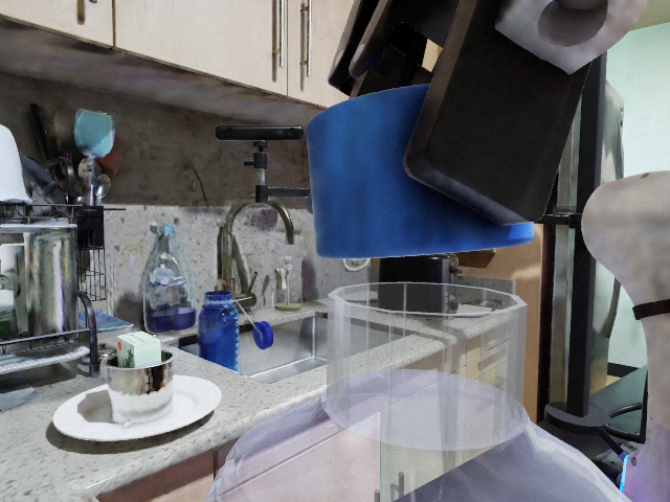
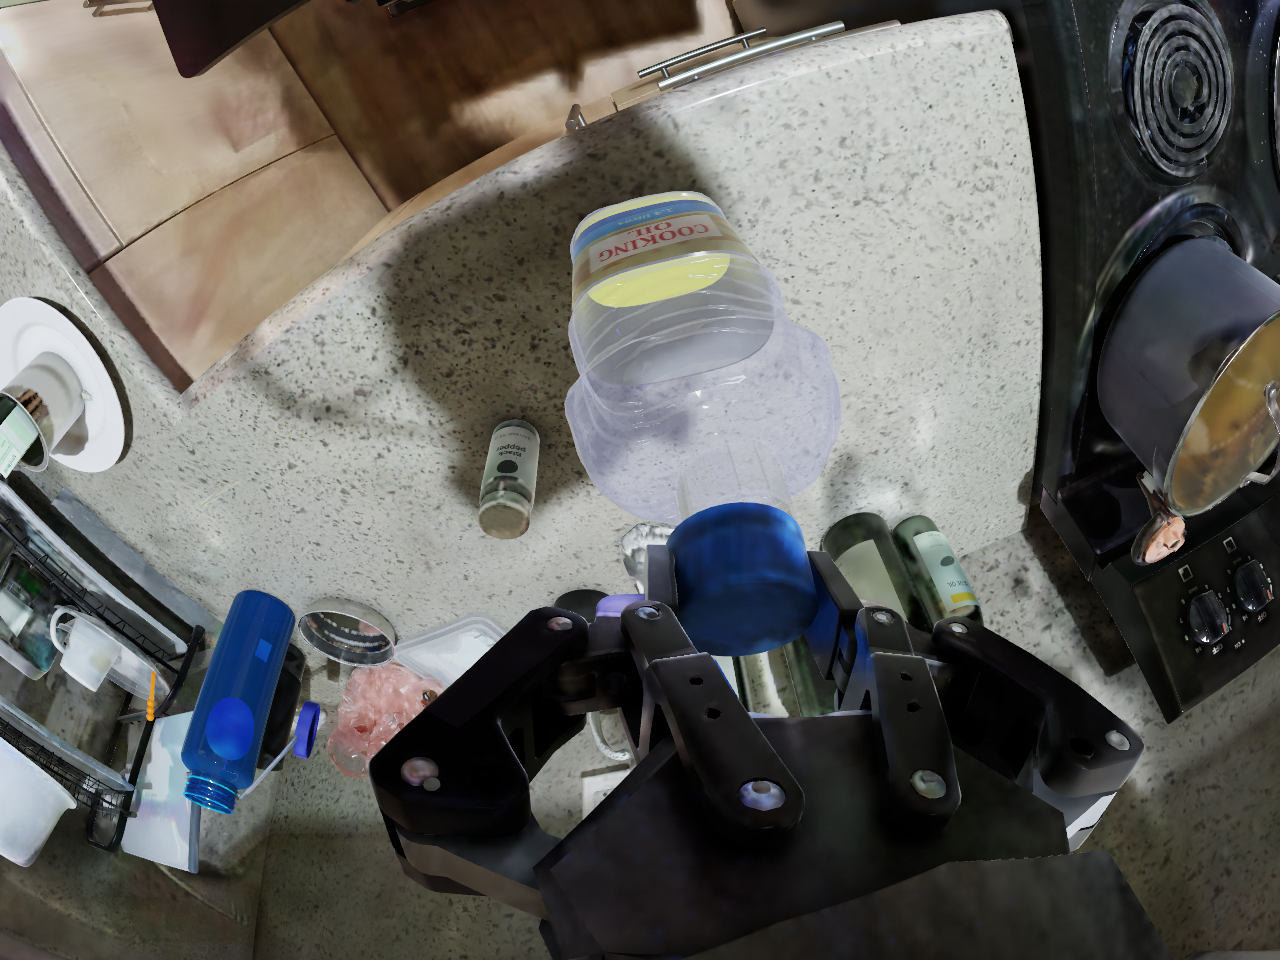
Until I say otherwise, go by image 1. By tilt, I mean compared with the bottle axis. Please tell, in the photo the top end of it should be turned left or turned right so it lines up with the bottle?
right
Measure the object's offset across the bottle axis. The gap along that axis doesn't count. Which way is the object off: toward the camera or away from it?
Away from the camera, 5 mm.
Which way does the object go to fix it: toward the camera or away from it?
Toward the camera, 5 mm.
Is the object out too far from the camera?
Yes
